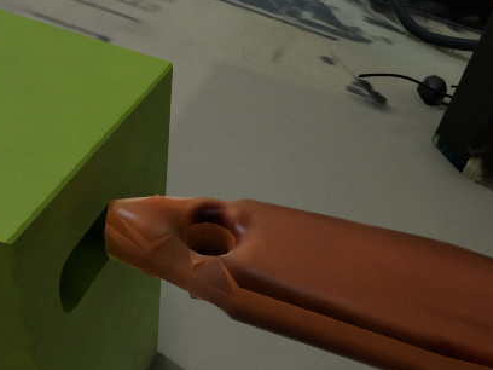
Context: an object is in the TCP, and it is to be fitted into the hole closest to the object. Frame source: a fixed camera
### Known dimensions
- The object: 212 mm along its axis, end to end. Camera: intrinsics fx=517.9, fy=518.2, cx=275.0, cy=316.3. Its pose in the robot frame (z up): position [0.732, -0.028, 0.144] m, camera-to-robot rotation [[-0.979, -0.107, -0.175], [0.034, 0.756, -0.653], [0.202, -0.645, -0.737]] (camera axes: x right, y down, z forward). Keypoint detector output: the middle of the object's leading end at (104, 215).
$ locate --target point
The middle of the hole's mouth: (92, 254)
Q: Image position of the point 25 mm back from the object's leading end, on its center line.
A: (255, 260)
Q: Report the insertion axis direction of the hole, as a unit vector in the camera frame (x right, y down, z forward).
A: [-0.96, -0.29, -0.01]
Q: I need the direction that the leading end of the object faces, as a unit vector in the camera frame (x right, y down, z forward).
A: [-0.96, -0.29, 0.00]
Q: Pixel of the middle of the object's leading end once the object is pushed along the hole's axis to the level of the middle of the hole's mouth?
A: (84, 209)
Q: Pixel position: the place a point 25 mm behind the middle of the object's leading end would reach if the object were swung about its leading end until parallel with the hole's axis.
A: (255, 262)
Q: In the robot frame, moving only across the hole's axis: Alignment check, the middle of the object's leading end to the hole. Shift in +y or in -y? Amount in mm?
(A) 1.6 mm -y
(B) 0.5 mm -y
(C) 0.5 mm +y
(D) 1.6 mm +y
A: A
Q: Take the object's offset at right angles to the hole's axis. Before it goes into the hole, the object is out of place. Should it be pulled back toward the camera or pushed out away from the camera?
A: Pushed out
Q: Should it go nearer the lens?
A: No
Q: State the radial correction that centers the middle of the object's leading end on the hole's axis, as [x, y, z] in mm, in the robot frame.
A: [-0.4, -1.6, -11.1]
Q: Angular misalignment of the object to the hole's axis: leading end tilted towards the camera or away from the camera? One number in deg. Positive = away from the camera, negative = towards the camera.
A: 0
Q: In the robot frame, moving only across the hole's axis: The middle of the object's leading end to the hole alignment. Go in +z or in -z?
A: -z
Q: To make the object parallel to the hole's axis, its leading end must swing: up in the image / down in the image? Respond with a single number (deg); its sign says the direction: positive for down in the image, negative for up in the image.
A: 0
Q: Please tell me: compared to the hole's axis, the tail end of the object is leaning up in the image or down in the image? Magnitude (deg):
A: 0 deg
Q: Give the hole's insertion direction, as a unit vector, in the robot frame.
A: [0.97, -0.25, 0.00]
